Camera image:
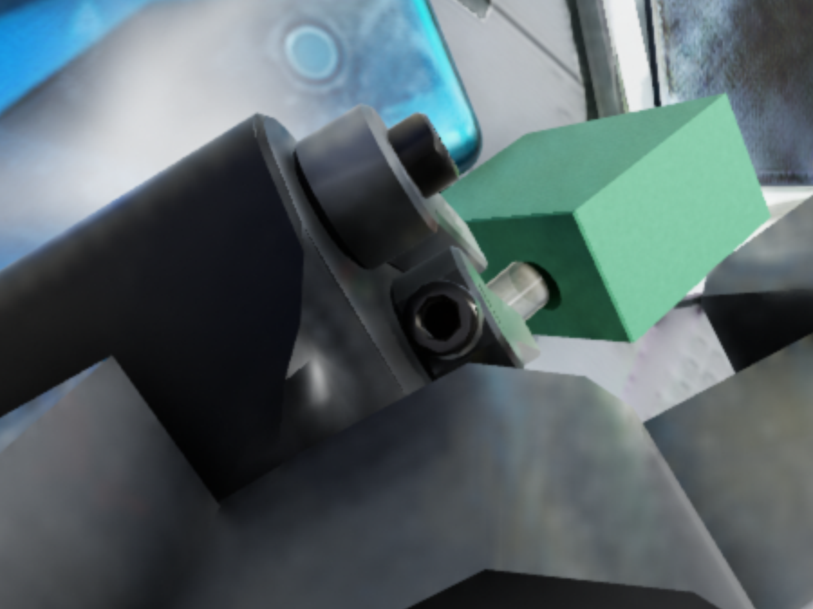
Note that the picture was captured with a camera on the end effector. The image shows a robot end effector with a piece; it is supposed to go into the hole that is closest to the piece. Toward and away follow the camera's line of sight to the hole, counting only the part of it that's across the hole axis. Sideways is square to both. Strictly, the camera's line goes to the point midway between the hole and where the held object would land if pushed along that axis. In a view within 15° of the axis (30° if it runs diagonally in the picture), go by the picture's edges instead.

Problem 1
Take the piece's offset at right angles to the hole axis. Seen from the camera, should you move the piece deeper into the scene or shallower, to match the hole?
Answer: Deeper
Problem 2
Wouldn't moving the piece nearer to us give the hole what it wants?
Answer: No
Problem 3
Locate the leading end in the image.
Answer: [528, 283]
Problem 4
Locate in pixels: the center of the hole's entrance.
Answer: [539, 286]
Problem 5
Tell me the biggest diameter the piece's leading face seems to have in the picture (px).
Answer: 52 px
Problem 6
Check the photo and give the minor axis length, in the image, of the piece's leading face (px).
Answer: 28 px
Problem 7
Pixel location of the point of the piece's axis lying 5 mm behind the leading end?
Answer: [512, 297]
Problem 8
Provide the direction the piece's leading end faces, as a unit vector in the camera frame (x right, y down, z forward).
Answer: [0.69, -0.57, 0.45]
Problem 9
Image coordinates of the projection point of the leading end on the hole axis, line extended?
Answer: [529, 293]
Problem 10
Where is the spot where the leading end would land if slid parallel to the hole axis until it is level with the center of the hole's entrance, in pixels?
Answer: [537, 276]
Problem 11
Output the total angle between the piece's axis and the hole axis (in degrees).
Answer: 1°
